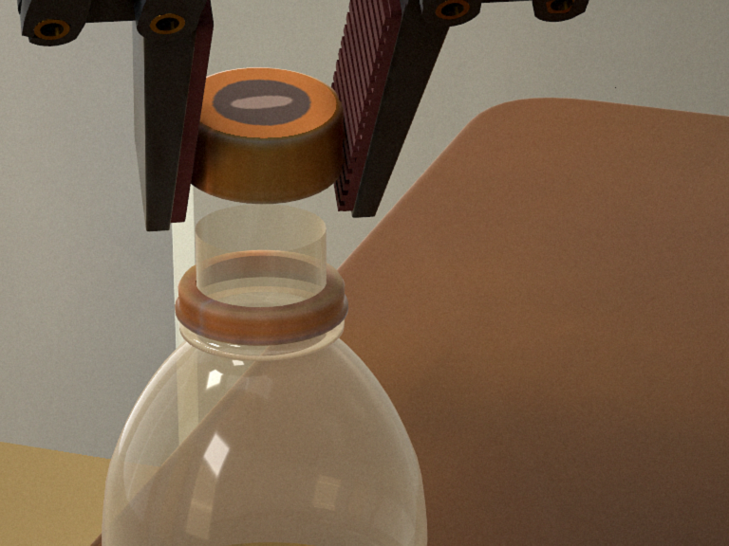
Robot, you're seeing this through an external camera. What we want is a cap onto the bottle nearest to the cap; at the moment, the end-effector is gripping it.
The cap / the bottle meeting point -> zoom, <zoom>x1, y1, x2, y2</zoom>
<zoom>140, 60, 460, 380</zoom>
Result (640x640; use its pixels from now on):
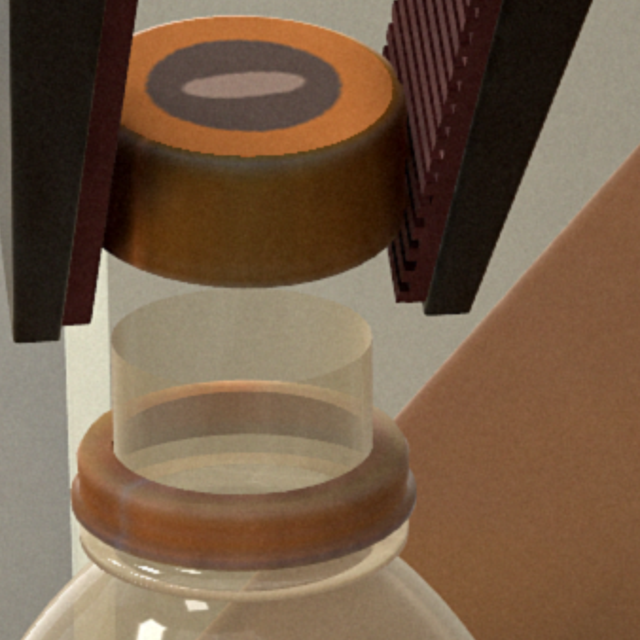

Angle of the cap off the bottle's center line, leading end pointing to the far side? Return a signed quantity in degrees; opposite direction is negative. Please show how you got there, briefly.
Leading end at [241, 207]
10 mm back along its center line: [243, 118]
If it were straight, that would be at [240, 111]
The difference has a component of 5.1 px to the near side
At about 3.45 px/mm, that's 5.1 / 3.45 = 1.5 mm
Its upper end leans asin(1.5 / 10) = 9° that way, so its leading end points to the far side
Answer: 9

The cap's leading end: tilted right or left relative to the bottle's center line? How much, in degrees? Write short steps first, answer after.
Leading end at [241, 207]
10 mm back along its center line: [243, 118]
If it were straight, that would be at [240, 111]
The difference has a component of 2.8 px right
At about 10.21 px/mm, that's 2.8 / 10.21 = 0.3 mm
Its upper end leans asin(0.3 / 10) = 2° that way, so its leading end points left
Answer: Left, 2°

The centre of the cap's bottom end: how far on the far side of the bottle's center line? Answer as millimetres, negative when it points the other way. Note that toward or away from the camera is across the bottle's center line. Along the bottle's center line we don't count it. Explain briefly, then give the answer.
Leading end at [241, 207], bottle at [243, 441]
Gap along the axis ≈ 24.4 mm
Pushed straight on, it lands at [243, 433]
Its miss has a component of 7.5 px to the far side
Scale that way ≈ 3.93 px/mm
Offset = 7.5 / 3.93 = 1.9 mm
Answer: 1.9

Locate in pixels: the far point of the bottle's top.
[242, 377]

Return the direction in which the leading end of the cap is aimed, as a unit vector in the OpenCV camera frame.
[-0.04, 0.85, 0.52]

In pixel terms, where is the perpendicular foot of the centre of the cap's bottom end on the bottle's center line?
[240, 214]
